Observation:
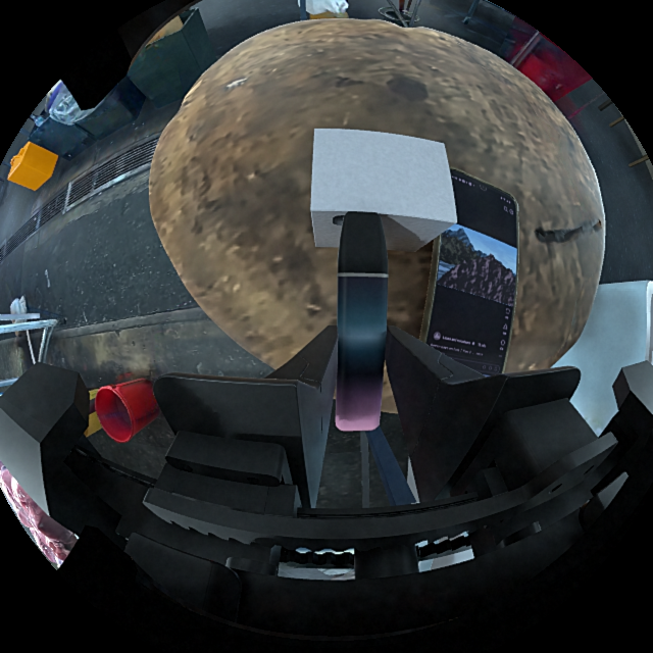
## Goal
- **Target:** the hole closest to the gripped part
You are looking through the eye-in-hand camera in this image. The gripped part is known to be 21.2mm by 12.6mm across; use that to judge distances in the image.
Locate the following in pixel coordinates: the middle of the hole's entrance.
(355, 221)
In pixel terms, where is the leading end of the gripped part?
(362, 212)
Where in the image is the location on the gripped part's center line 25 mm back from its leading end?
(362, 269)
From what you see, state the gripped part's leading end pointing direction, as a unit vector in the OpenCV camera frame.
[0.00, -0.99, -0.17]
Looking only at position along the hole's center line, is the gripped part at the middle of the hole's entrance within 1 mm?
Yes
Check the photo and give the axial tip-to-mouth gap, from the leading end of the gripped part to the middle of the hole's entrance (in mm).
0.8
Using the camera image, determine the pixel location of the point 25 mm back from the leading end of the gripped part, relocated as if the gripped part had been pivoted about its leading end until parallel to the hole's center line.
(362, 268)
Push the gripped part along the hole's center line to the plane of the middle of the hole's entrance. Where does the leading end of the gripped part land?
(362, 211)
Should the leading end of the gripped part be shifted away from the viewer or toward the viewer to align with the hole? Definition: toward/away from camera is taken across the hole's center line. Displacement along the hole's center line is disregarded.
Away
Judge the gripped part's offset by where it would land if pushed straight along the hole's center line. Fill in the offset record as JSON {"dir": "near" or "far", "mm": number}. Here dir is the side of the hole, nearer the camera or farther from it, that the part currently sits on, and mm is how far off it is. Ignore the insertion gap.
{"dir": "near", "mm": 12.1}
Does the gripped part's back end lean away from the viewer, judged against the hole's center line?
Yes
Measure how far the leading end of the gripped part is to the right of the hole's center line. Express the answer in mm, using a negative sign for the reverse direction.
3.1
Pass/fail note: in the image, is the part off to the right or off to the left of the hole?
Off to the right
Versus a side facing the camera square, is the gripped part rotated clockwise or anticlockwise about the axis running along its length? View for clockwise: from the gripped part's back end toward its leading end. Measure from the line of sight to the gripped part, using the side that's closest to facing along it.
Clockwise
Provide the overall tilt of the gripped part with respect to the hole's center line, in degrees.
7
